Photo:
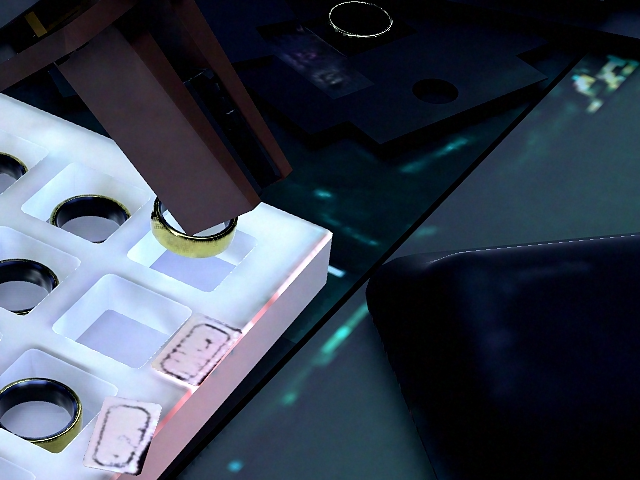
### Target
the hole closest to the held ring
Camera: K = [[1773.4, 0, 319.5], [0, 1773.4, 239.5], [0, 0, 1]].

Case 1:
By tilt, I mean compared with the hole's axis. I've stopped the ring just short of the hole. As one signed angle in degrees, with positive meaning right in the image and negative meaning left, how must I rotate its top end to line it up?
-6°

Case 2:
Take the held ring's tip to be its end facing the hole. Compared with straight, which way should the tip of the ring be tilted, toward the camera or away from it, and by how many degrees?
Toward the camera, 4°

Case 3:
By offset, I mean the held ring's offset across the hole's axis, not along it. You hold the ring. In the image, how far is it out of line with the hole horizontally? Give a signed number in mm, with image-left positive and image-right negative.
+0.7 mm

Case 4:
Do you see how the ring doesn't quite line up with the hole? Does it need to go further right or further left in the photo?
It needs to go further right.

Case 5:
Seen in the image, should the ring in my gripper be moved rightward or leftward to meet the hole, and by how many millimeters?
Rightward, 0.7 mm
